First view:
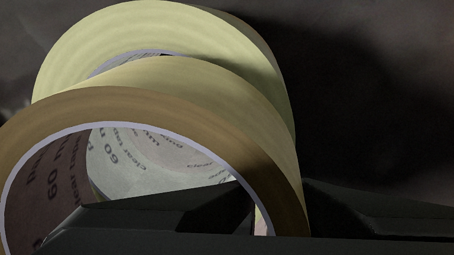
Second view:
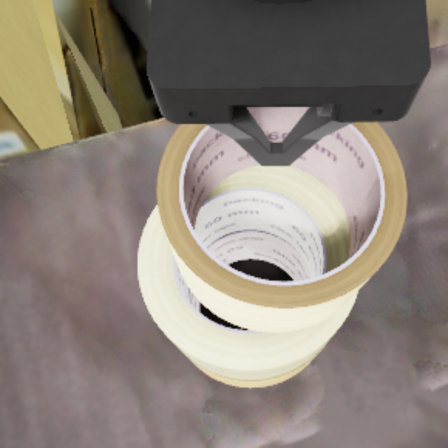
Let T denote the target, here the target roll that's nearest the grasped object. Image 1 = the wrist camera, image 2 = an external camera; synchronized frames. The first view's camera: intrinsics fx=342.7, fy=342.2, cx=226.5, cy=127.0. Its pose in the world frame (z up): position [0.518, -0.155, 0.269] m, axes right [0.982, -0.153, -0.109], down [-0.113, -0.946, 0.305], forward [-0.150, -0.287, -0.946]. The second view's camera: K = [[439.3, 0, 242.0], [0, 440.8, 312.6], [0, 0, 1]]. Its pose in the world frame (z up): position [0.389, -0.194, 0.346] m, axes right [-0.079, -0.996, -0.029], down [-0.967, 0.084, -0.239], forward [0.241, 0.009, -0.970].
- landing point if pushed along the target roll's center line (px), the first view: [181, 168]
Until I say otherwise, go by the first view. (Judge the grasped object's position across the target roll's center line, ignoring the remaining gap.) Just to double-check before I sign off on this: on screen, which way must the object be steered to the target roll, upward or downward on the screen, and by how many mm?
Upward, 10.9 mm
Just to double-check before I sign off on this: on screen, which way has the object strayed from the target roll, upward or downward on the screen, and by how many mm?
Downward, 10.9 mm
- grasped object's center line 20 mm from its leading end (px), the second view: [276, 216]
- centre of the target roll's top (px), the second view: [249, 257]
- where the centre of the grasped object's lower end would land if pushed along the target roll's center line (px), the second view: [272, 241]
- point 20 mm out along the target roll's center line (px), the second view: [248, 241]
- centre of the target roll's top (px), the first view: [158, 143]
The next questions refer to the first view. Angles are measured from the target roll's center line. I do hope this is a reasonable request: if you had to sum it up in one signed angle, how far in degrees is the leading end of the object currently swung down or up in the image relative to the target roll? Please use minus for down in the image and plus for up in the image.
+2°
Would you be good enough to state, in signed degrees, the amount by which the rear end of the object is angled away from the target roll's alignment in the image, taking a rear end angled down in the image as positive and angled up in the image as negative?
+2°
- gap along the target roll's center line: 7.7 mm
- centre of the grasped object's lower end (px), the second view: [272, 234]
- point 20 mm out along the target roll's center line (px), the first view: [141, 162]
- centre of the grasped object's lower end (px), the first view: [176, 176]
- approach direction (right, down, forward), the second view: [0.03, 0.24, 0.97]
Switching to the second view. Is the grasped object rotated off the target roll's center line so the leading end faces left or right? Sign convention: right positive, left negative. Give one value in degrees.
-2
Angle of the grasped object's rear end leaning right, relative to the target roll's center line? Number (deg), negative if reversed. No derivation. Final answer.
2
